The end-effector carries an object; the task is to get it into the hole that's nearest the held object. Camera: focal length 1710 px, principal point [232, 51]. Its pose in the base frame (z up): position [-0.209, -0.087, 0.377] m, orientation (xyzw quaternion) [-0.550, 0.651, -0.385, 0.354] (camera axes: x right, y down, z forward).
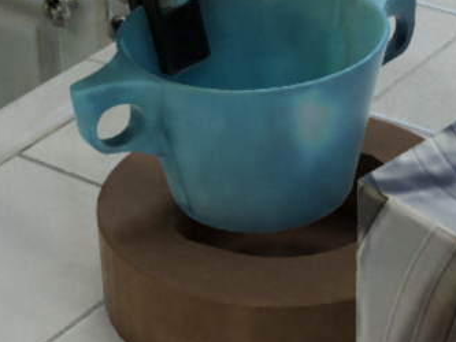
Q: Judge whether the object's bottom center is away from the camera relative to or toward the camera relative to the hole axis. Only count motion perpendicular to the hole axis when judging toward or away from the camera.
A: away

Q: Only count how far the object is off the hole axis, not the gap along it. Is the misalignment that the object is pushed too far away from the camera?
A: Yes

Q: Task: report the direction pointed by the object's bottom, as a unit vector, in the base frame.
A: [-0.01, -0.01, -1.00]

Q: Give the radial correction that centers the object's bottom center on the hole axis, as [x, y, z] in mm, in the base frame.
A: [-2.8, -7.5, 0.0]

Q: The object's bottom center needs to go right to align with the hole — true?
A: yes

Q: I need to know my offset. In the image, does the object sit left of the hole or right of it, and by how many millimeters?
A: Left of it, 8 mm

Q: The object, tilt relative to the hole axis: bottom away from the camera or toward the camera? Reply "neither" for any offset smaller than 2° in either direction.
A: neither
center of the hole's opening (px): [283, 196]
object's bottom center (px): [261, 187]
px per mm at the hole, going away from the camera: 1.4
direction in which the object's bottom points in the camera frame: [0.05, 0.89, 0.44]
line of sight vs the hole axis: 58.2°
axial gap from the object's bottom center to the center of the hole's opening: 3 mm
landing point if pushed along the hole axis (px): [262, 194]
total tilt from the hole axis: 1.0°
